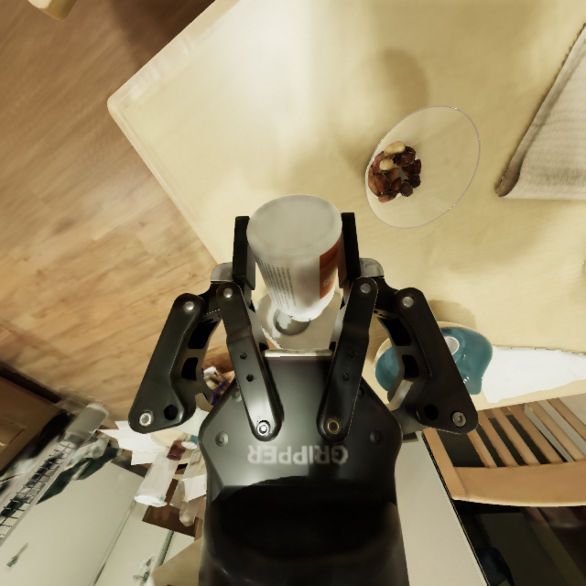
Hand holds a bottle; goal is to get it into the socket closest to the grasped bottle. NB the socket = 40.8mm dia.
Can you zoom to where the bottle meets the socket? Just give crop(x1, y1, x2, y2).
crop(200, 170, 400, 370)
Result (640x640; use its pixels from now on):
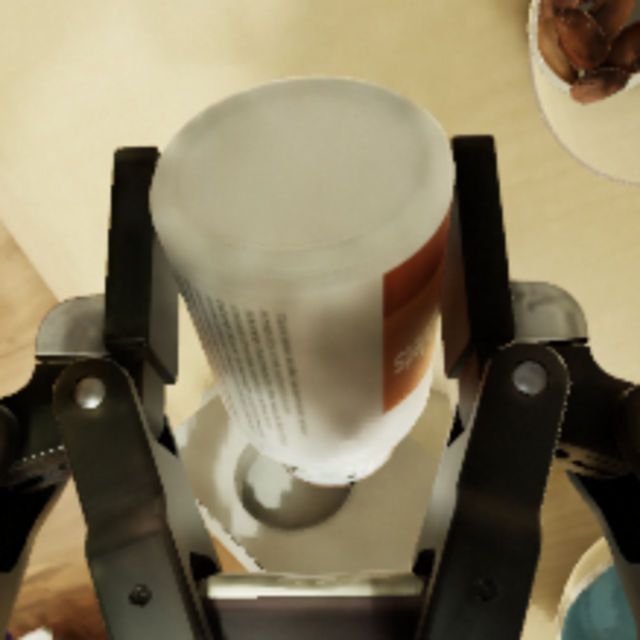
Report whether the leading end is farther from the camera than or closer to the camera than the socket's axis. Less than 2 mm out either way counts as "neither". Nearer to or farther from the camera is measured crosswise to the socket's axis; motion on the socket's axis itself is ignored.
closer
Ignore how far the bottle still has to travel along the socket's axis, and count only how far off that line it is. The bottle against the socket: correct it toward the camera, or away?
away
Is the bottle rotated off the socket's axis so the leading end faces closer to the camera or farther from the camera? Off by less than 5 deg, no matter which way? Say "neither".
neither
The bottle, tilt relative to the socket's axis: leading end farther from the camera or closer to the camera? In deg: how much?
1 deg farther
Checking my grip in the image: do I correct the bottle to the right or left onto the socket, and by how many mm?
Left, 14 mm
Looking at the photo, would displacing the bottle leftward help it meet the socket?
Yes
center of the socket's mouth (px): [293, 472]
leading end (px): [332, 427]
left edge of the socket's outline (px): [234, 484]
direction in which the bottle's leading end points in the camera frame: [0.11, 0.55, 0.83]
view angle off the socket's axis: 28 deg
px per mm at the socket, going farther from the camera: 2.7
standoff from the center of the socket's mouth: 40 mm
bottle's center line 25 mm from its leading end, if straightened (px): [324, 374]
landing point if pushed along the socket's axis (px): [340, 491]
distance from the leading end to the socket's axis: 17 mm
